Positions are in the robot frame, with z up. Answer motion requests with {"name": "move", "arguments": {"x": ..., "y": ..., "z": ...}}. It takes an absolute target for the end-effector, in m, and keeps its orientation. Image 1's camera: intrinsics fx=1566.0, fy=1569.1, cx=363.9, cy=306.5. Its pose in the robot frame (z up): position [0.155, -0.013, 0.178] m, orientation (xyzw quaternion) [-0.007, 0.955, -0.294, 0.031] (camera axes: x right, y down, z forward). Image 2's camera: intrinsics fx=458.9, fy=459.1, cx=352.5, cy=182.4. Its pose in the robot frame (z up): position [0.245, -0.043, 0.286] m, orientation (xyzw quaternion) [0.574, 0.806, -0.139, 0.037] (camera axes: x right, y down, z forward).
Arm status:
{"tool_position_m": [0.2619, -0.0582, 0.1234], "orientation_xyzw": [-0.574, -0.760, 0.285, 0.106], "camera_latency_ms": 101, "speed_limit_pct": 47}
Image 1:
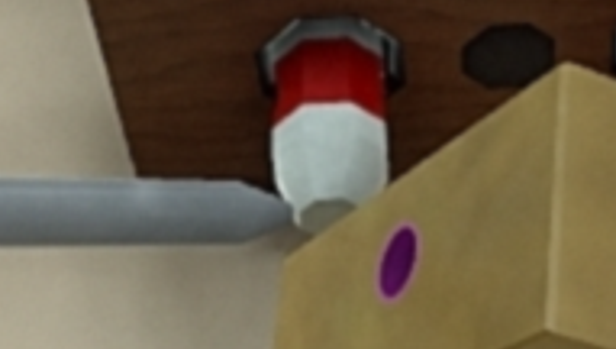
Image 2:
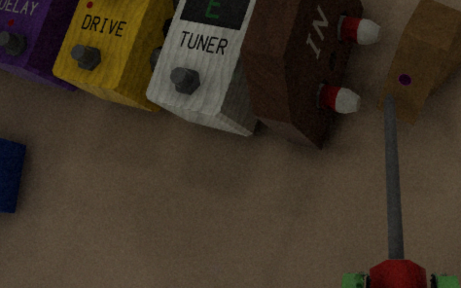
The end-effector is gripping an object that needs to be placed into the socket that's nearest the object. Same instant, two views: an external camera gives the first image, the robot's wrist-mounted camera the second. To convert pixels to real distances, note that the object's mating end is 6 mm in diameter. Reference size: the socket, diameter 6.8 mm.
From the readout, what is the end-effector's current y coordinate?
-0.0582 m
